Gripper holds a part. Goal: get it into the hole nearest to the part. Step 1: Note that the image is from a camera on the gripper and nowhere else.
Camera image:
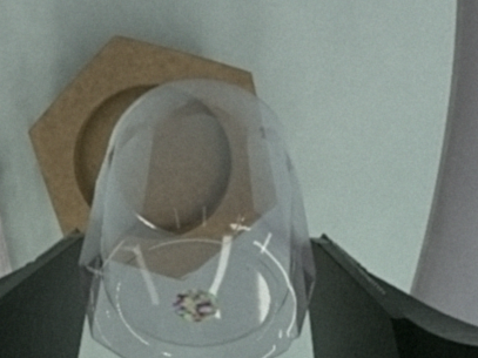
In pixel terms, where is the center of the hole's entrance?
(150, 164)
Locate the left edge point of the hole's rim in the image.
(73, 165)
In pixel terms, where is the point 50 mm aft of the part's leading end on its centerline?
(197, 229)
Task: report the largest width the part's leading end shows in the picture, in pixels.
182 px
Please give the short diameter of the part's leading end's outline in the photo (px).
162 px
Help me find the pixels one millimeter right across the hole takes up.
1.9
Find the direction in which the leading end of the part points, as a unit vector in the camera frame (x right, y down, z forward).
[0.06, -0.61, 0.79]
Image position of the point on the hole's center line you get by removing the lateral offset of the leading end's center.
(139, 182)
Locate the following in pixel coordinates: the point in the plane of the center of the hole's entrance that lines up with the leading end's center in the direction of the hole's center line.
(202, 151)
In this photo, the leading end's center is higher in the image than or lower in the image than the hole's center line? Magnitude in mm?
Higher, 7.9 mm
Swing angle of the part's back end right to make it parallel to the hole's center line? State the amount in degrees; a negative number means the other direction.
-1
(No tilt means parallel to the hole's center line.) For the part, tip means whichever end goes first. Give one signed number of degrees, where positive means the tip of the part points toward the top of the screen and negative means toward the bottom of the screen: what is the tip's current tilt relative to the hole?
13
